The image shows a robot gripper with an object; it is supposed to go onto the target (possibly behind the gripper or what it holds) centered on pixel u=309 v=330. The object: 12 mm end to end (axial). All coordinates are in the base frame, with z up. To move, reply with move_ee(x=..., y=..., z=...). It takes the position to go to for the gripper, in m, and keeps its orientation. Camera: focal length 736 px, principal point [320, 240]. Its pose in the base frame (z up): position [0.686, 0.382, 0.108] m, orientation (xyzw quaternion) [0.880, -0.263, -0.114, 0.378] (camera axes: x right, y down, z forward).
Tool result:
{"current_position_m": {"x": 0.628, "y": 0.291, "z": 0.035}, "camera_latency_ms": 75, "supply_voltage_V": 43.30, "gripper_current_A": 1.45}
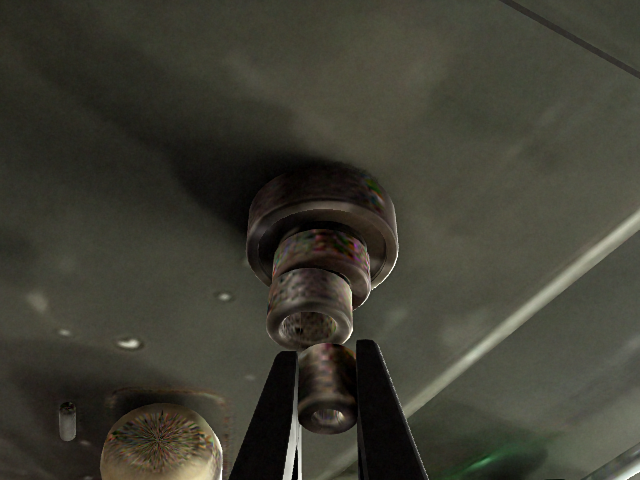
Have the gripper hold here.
move_ee(x=0.628, y=0.291, z=0.035)

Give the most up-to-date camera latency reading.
75 ms

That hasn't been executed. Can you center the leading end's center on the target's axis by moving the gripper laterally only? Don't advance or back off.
move_ee(x=0.626, y=0.295, z=0.035)
